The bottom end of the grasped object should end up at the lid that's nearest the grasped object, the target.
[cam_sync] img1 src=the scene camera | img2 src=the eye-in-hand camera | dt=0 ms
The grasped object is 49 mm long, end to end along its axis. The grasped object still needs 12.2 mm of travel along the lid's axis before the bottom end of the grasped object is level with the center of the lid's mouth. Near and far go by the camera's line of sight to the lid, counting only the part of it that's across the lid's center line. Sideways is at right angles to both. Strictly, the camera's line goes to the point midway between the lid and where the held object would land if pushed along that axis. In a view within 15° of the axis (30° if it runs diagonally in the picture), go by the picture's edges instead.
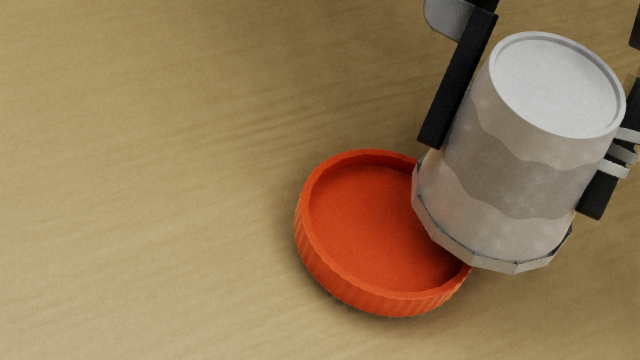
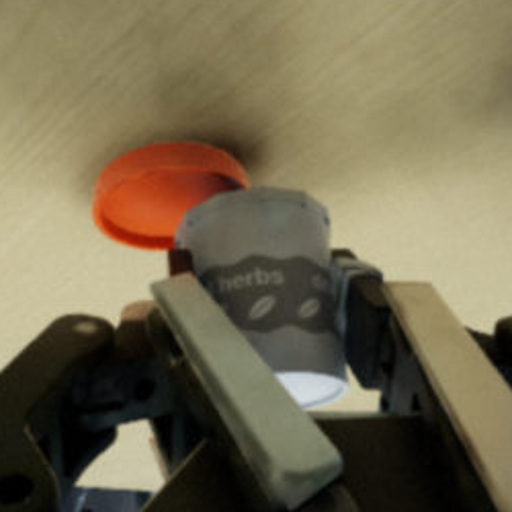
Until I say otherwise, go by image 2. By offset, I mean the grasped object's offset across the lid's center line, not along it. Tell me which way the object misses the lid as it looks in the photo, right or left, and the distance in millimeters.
Right, 23.6 millimeters
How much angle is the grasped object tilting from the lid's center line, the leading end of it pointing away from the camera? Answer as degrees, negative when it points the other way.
1.6
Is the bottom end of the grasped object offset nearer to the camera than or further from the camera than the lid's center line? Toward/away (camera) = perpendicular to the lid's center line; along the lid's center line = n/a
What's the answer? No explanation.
nearer
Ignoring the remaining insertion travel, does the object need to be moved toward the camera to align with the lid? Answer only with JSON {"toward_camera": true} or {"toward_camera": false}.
{"toward_camera": false}
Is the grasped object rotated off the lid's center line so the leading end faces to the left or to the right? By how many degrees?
0.6° right
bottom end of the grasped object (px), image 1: (488, 206)
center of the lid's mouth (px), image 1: (390, 221)
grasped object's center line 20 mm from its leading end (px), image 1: (515, 159)
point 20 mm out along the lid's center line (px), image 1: (413, 176)
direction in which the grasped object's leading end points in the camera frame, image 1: [-0.26, 0.63, 0.73]
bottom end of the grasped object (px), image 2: (250, 230)
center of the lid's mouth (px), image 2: (171, 214)
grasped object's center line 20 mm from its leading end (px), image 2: (259, 291)
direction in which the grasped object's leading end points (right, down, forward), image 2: [0.00, -0.84, 0.54]
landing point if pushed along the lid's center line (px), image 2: (245, 196)
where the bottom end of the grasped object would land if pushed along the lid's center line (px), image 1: (473, 232)
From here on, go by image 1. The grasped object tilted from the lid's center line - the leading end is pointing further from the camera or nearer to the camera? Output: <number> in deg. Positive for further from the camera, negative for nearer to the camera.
-1.4
